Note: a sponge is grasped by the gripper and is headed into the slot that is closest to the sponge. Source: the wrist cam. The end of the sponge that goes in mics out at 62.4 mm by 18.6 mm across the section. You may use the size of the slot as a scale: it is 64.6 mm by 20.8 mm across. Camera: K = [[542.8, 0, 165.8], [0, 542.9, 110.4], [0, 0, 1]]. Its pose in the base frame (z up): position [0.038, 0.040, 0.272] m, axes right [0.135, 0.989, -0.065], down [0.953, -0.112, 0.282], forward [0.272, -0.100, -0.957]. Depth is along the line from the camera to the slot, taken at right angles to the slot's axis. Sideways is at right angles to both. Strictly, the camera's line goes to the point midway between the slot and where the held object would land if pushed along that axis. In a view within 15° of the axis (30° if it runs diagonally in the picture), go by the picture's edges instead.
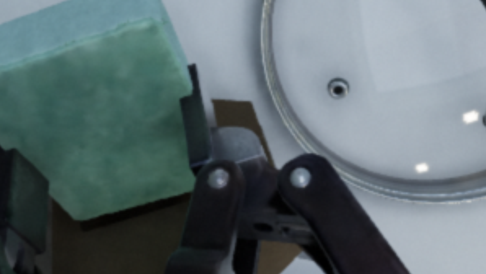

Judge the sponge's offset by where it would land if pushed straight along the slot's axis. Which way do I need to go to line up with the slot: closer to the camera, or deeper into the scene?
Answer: Deeper into the scene.
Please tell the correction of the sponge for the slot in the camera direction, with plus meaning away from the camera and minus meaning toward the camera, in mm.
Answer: +1.6 mm
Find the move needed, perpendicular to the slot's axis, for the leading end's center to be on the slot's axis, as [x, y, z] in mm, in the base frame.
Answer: [-0.8, -0.4, -1.4]
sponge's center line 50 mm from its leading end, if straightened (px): [93, 102]
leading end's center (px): [152, 184]
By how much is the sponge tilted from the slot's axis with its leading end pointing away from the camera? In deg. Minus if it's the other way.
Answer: 2
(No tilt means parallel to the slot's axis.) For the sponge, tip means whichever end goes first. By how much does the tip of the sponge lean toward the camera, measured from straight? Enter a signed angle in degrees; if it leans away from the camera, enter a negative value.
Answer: -2°
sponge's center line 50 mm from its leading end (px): [96, 103]
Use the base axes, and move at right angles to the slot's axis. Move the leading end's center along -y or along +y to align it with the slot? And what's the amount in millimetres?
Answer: -y, 0.4 mm
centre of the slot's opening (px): [156, 188]
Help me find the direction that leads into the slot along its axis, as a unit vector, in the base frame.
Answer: [0.82, 0.20, -0.54]
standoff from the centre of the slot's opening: 5.1 mm
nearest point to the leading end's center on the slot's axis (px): [151, 181]
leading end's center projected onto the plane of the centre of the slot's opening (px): [157, 191]
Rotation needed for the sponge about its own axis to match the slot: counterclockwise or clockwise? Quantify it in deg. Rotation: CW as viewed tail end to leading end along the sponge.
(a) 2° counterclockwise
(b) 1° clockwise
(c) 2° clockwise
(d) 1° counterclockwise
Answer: a
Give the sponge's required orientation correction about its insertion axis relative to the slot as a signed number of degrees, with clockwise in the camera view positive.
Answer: -2°
